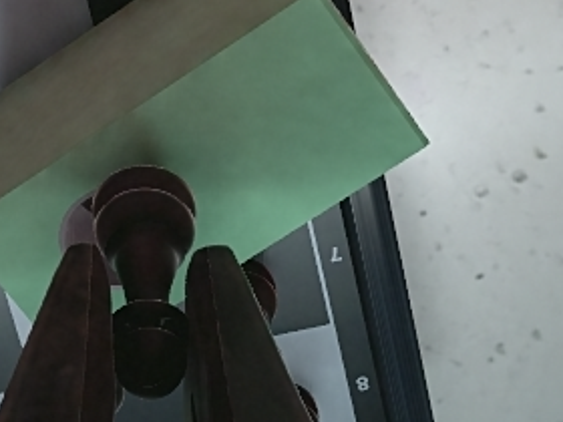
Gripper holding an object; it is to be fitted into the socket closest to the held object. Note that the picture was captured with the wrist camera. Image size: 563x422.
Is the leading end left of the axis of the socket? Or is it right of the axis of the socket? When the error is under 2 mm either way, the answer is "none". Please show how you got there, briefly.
Leading end at (143, 203), socket at (116, 238)
Gap along the axis ≈ 5.6 mm
Pushed straight in, it lands at (142, 176)
Its miss has a component of 27.2 px right
Scale that way ≈ 7.96 px/mm
Offset = 27.2 / 7.96 = 3.4 mm
Answer: right
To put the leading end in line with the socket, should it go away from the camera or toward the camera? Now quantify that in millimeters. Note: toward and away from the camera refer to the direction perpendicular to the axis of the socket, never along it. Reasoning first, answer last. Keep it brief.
Leading end at (143, 203), socket at (116, 238)
Gap along the axis ≈ 5.6 mm
Pushed straight in, it lands at (142, 176)
Its miss has a component of 61.5 px toward the camera
Scale that way ≈ 7.22 px/mm
Offset = 61.5 / 7.22 = 8.5 mm
Answer: away, 8.5 mm
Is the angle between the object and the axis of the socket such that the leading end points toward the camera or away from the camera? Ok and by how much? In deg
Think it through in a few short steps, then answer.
If it were straight, the object would be seen about 33° from end-on
It's seen about 45° from end-on
Its tail end leans 45 - 33 = 12° away from the camera, so its leading end points toward the camera
Answer: toward, 12°
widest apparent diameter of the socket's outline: 105 px
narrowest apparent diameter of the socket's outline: 94 px
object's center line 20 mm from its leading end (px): (149, 361)
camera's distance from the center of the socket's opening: 12.0 cm
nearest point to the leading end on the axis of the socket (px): (116, 268)
